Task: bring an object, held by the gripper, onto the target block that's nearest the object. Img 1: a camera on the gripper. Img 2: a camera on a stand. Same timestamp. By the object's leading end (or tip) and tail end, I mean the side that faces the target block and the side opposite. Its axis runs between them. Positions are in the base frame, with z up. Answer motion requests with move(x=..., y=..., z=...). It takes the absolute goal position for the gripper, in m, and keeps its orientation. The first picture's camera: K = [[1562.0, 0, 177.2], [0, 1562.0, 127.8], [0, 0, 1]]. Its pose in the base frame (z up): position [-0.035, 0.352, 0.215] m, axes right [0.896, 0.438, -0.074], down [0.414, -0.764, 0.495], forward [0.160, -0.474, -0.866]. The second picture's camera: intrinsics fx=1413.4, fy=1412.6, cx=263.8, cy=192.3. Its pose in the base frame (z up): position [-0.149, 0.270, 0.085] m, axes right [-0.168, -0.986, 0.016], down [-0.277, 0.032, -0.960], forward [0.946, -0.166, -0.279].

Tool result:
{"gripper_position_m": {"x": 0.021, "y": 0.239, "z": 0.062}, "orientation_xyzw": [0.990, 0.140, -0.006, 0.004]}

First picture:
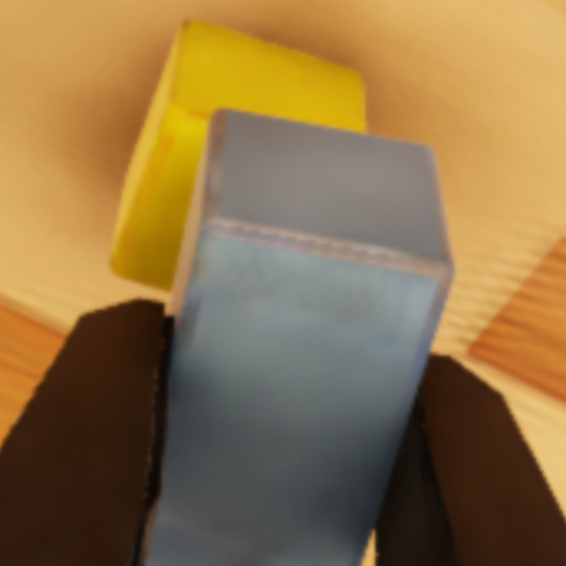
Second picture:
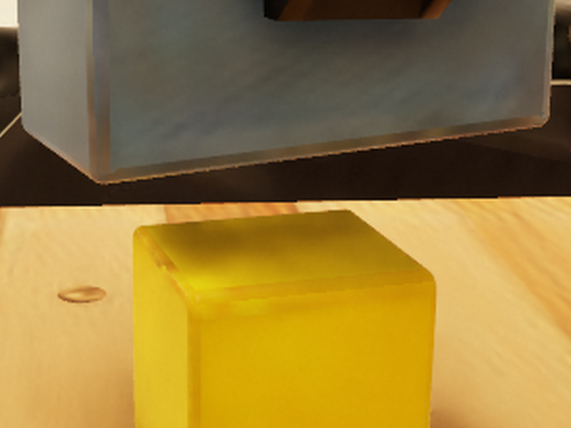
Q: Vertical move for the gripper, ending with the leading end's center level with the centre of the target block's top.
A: move(x=0.021, y=0.239, z=0.049)
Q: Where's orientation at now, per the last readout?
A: [0.990, 0.140, -0.006, 0.004]
